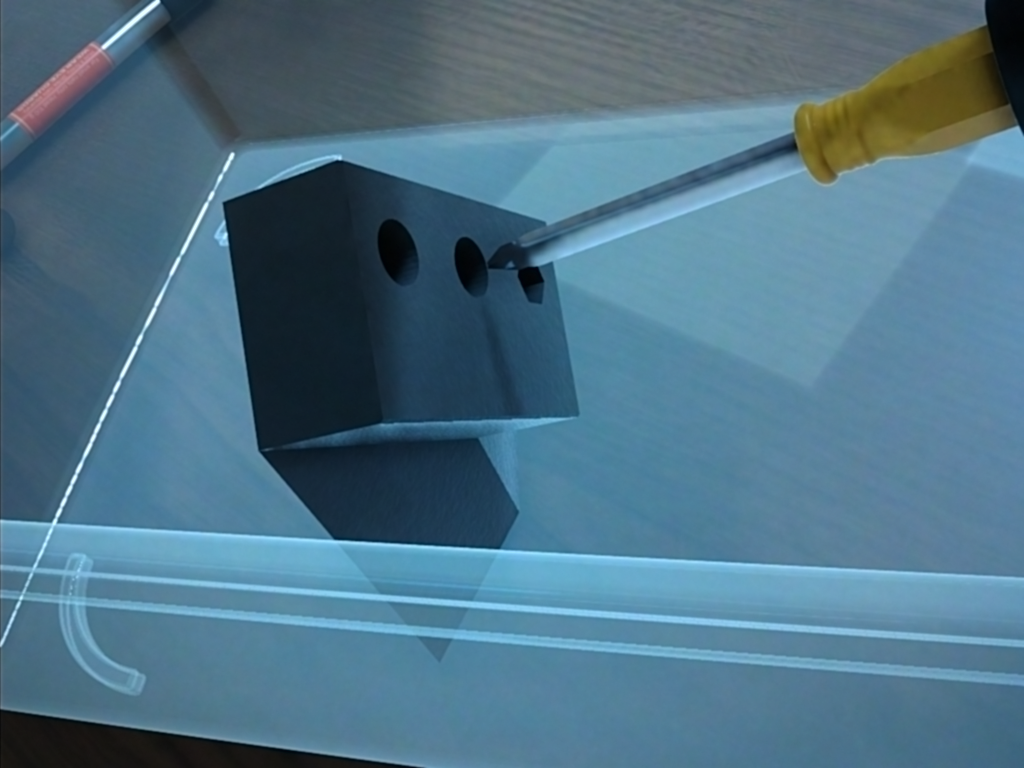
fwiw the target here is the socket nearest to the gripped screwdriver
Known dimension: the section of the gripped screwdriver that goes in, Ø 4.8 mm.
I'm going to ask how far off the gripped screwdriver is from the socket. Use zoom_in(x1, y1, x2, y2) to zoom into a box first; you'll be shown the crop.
zoom_in(400, 80, 710, 390)
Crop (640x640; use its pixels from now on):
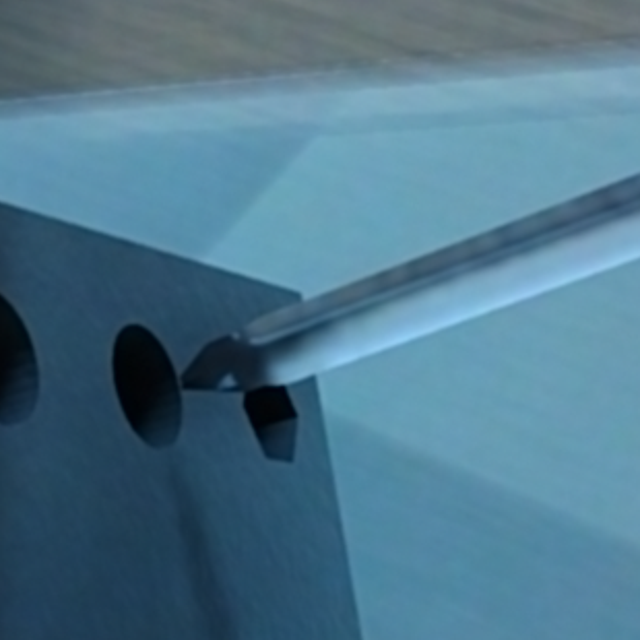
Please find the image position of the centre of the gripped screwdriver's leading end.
(183,383)
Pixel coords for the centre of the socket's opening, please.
(148,386)
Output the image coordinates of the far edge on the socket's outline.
(177,378)
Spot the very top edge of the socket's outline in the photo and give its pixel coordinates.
(129,323)
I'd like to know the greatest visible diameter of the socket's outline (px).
130 px
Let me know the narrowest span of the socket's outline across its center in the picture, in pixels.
62 px
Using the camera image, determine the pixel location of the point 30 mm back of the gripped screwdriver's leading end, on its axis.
(565,241)
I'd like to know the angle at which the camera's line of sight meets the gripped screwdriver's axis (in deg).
58.6°
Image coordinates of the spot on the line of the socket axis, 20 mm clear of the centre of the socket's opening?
(401,312)
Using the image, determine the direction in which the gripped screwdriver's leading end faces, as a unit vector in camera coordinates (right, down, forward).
[-0.81, 0.24, 0.53]
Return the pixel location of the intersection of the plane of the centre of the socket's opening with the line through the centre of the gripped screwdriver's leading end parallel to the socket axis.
(147,394)
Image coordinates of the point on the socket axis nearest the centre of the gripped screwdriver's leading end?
(184,376)
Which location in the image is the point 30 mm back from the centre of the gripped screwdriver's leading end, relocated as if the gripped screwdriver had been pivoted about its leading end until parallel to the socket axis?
(584,267)
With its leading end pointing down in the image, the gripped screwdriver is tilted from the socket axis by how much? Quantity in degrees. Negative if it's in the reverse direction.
3.6
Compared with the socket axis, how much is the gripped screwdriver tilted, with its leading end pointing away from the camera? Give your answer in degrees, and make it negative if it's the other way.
3.7
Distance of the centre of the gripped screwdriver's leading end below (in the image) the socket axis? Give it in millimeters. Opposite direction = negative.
0.5
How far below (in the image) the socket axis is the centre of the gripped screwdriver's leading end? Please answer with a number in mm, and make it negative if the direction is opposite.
0.5
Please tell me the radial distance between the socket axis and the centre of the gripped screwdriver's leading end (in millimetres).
0.6 mm
